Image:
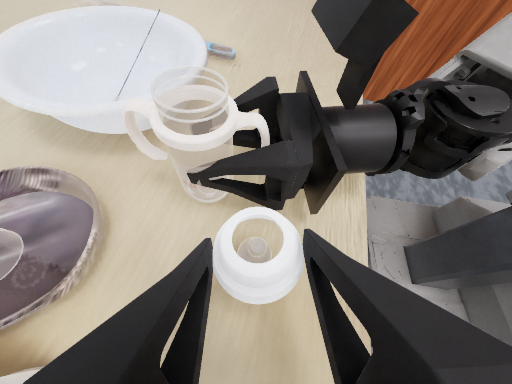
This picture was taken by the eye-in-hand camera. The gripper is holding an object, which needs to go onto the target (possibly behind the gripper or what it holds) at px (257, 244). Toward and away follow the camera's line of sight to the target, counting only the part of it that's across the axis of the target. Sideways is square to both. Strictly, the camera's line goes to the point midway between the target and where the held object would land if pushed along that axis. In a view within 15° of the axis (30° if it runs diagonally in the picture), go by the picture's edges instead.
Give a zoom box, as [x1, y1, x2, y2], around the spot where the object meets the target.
[190, 210, 350, 370]
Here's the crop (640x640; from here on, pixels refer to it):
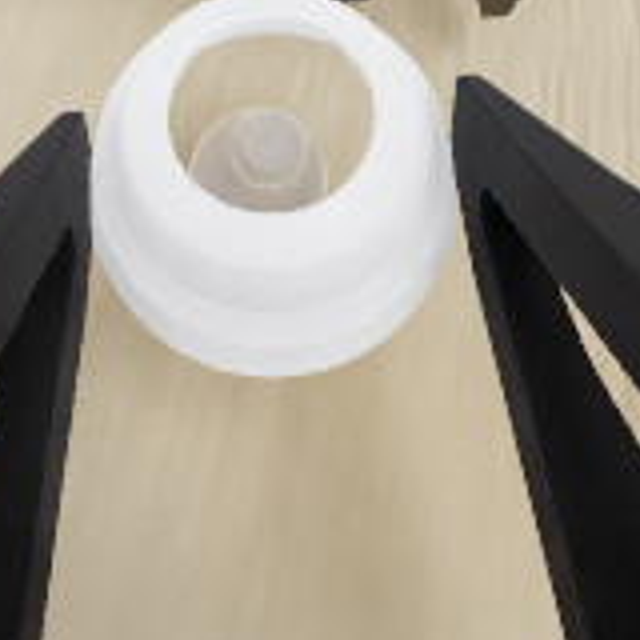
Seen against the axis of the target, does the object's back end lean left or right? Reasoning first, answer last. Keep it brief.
Leading end at [271, 175]
20 mm back along its center line: [270, 119]
If it were straight, that would be at [288, 134]
The difference has a component of 21.4 px left
At about 8.16 px/mm, that's 21.4 / 8.16 = 2.6 mm
Its back end leans asin(2.6 / 20) = 7° that way, so its leading end points right
Answer: Left
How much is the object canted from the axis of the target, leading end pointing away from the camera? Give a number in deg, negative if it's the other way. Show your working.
If it were straight, the object would be seen about 15° from end-on
It's seen about 19° from end-on
Its back end leans 19 - 15 = 4° away from the camera, so its leading end points towards the camera
Answer: -4
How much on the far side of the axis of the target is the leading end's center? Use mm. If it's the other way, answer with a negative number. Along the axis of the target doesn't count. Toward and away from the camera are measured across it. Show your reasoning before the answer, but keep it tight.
Leading end at [271, 175], target at [271, 138]
Gap along the axis ≈ 6.6 mm
Pushed straight on, it lands at [267, 185]
Its miss has a component of 45.2 px towards the camera
Scale that way ≈ 6.52 px/mm
Offset = 45.2 / 6.52 = 6.9 mm
Answer: -6.9
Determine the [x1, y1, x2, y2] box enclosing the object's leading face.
[92, 18, 452, 378]
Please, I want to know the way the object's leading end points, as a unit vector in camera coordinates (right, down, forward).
[0.01, 0.59, 0.81]
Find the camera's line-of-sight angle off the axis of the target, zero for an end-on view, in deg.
17
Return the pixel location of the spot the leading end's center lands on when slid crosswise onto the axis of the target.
[275, 126]
